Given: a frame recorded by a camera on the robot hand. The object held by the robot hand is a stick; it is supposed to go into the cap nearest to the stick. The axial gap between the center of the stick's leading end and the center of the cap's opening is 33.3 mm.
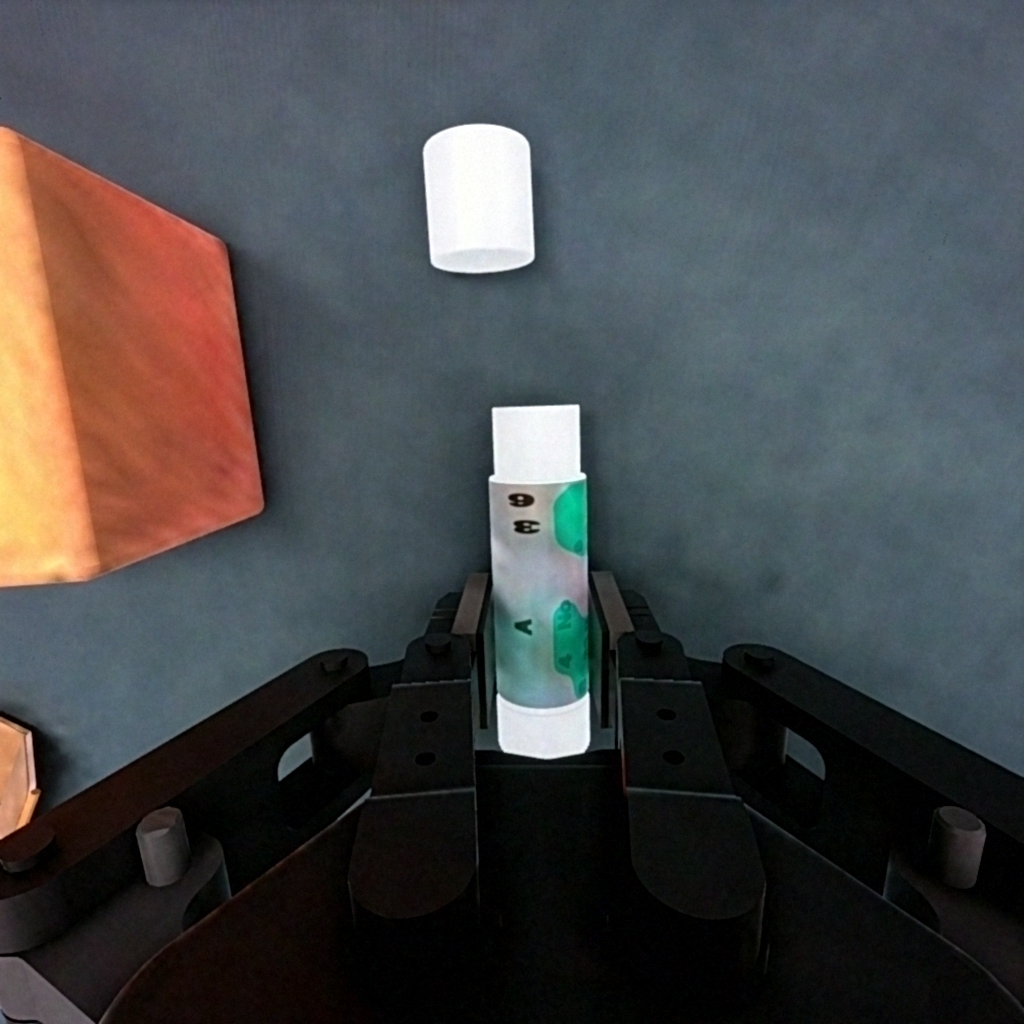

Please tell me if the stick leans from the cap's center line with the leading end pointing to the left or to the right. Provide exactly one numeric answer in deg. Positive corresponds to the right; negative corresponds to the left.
1
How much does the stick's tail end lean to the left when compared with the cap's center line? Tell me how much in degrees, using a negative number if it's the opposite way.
1
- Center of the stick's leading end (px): (535, 406)
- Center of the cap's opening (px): (482, 261)
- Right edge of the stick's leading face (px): (578, 405)
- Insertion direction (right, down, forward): [-0.05, -0.98, -0.17]
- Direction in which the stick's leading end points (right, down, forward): [-0.03, -0.98, -0.17]
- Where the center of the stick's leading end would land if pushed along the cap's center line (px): (528, 256)
